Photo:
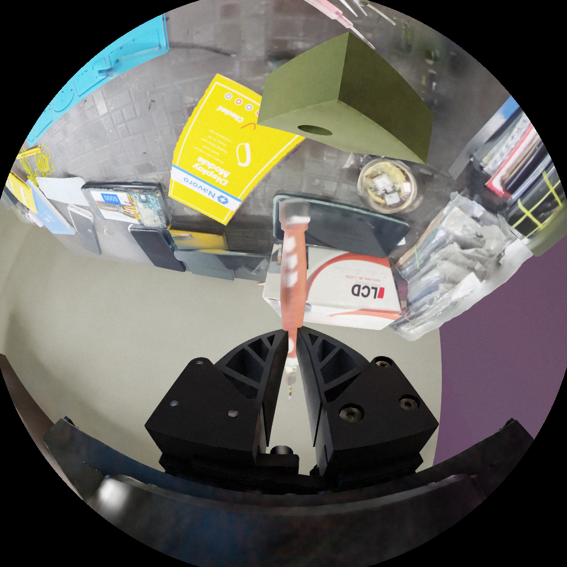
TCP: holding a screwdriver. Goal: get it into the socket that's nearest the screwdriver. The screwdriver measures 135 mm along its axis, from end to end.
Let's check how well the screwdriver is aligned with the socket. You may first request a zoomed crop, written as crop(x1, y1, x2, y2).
crop(210, 50, 480, 320)
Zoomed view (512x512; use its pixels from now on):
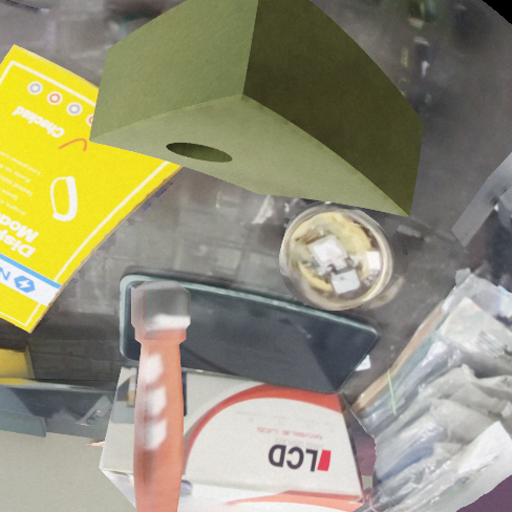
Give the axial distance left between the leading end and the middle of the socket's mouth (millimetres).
34.7
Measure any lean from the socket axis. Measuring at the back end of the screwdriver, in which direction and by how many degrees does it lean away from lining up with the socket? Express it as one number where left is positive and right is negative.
-9.6°
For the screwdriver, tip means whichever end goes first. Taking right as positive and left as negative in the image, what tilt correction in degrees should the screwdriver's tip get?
9.6°
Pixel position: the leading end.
(161, 281)
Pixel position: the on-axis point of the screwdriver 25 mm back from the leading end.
(159, 377)
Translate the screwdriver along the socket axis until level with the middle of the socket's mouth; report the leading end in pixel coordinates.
(185, 153)
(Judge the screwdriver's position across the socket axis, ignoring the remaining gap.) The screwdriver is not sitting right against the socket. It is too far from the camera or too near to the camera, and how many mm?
Too far from the camera, by 3.5 mm.
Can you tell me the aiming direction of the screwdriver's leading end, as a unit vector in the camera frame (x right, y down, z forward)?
[0.01, -0.95, -0.32]
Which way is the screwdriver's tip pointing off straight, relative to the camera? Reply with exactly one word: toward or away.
away
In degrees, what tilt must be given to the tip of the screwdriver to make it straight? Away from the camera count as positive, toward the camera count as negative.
-10.9°
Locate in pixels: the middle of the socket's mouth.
(199, 152)
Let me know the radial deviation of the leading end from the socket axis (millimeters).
4.9
